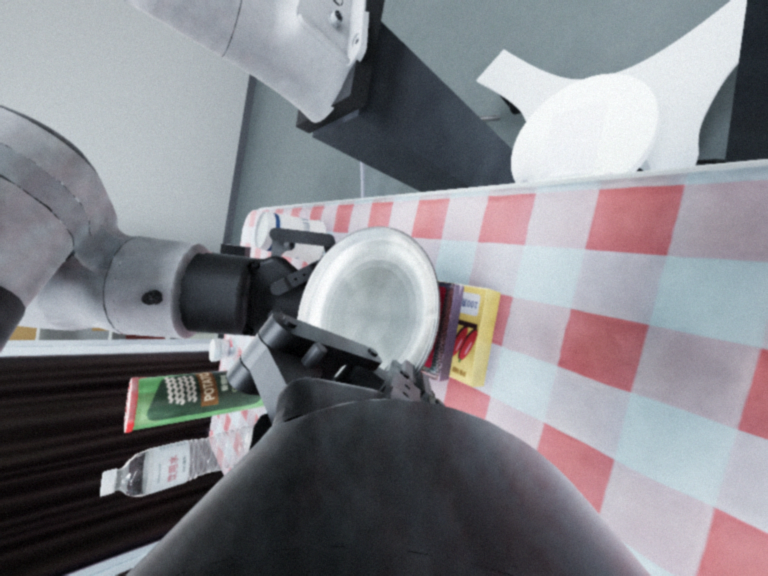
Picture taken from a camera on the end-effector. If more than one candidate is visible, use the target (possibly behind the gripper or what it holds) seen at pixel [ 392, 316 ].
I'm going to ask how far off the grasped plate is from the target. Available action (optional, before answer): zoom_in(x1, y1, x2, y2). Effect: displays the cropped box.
zoom_in(310, 160, 620, 470)
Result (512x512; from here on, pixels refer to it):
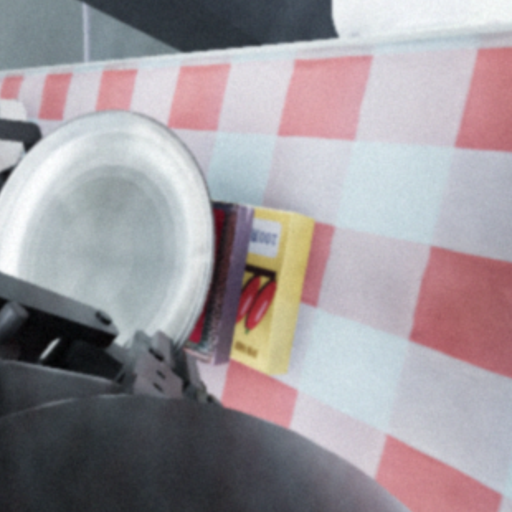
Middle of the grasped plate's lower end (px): [95, 258]
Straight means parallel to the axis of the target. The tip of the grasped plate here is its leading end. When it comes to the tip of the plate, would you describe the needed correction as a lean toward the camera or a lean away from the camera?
Toward
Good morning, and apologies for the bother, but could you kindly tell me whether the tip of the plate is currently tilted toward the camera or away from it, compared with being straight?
Away
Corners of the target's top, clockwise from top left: [82, 179], [242, 204], [212, 368], [62, 296]
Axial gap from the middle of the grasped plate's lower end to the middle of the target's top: 46.3 mm
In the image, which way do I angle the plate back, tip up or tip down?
Tip up
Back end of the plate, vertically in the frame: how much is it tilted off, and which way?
9°, up
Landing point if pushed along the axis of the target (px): [161, 262]
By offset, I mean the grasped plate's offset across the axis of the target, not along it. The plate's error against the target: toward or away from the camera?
Toward
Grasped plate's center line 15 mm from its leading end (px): [73, 252]
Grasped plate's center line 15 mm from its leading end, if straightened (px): [70, 257]
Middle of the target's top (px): [136, 258]
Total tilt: 12 degrees
